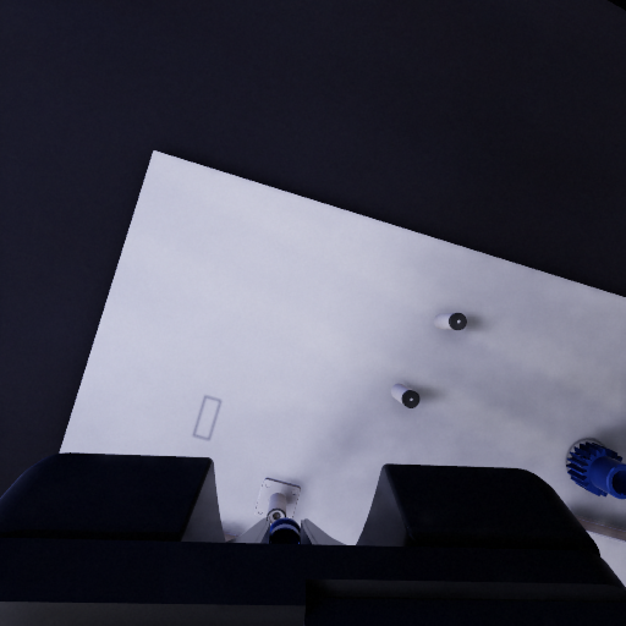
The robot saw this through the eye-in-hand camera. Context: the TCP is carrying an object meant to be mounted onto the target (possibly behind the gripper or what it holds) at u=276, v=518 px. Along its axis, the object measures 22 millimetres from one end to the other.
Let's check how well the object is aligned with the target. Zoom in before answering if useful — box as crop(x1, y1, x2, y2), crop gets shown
crop(220, 470, 350, 600)
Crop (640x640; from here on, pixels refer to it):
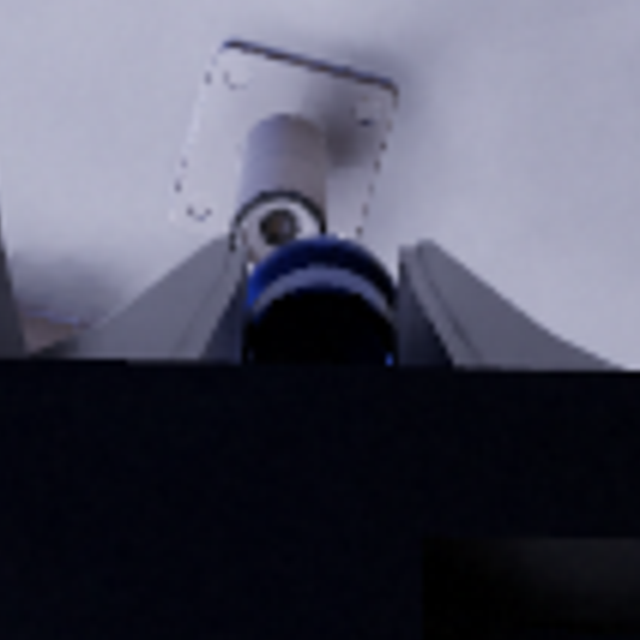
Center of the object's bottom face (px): (318, 330)
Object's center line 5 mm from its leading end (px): (318, 347)
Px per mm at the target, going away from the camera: 11.7
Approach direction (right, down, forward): [-0.06, 0.02, 1.00]
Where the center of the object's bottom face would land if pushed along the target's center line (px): (320, 246)
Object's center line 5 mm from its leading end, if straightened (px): (318, 367)
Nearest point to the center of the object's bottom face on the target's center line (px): (273, 325)

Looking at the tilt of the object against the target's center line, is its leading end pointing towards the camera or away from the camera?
Away

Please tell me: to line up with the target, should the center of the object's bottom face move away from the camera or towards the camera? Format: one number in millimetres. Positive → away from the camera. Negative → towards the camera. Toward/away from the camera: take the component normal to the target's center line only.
-0.4
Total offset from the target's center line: 3.6 mm
